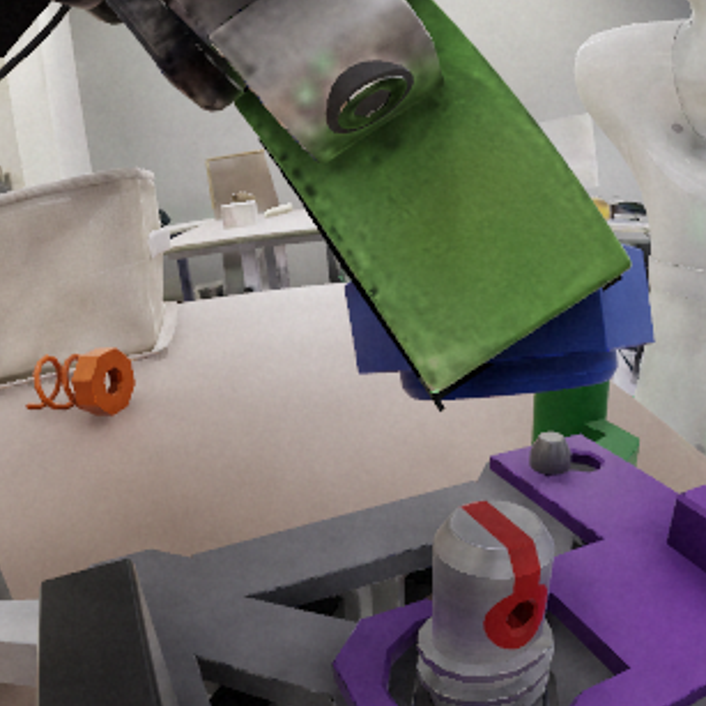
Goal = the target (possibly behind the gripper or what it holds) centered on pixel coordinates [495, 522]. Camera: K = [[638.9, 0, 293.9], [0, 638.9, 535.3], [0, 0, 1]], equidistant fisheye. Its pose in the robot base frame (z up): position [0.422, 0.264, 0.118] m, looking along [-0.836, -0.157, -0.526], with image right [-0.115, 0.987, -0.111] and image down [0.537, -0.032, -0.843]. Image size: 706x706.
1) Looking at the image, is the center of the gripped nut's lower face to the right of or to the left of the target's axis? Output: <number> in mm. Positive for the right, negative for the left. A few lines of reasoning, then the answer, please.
Leading end at (511, 386), target at (495, 522)
Gap along the axis ≈ 15.4 mm
Pushed straight on, it lands at (506, 492)
Its miss has a component of 9.7 px to the right
Scale that way ≈ 7.44 px/mm
Offset = 9.7 / 7.44 = 1.3 mm
So: 1.3
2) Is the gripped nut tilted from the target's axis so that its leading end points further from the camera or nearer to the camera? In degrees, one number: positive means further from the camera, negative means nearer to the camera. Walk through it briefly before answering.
If it were straight, the gripped nut would be seen about 71° from end-on
It's seen about 86° from end-on
Its upper end leans 86 - 71 = 15° further from the camera, so its leading end points nearer to the camera
So: -15
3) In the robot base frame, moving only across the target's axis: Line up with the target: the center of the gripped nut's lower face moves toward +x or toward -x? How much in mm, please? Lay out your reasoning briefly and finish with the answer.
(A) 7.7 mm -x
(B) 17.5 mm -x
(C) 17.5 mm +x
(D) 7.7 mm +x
Move to the right ≈ -1.3 mm, along [0.19, 0.98, 0.00]
Move further from the camera ≈ -8.1 mm, along [-0.98, 0.19, 0.00]
x: -1.3 × 0.19 + -8.1 × -0.98 = 7.7 mm
So: D
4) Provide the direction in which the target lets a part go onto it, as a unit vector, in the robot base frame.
[0.00, 0.00, -1.00]
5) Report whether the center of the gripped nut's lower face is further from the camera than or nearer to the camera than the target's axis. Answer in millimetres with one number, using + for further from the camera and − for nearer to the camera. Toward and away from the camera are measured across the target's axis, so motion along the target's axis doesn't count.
8.1
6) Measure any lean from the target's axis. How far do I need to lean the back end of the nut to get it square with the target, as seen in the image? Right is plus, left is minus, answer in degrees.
8°
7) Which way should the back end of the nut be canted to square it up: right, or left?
It should be canted right.
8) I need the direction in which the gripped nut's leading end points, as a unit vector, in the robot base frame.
[0.28, 0.09, -0.96]
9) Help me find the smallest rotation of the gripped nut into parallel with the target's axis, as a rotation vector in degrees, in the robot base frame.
[-5, 16, 0]
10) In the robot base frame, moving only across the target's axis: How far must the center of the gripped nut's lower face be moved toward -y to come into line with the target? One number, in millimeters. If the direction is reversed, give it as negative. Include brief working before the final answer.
Move to the right ≈ -1.3 mm, along [0.19, 0.98, 0.00]
Move further from the camera ≈ -8.1 mm, along [-0.98, 0.19, 0.00]
y: -1.3 × 0.98 + -8.1 × 0.19 = -2.8 mm
So: 2.8
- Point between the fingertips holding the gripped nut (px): (527, 339)
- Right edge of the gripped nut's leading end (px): (618, 377)
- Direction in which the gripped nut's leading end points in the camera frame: [0.17, 0.95, 0.26]
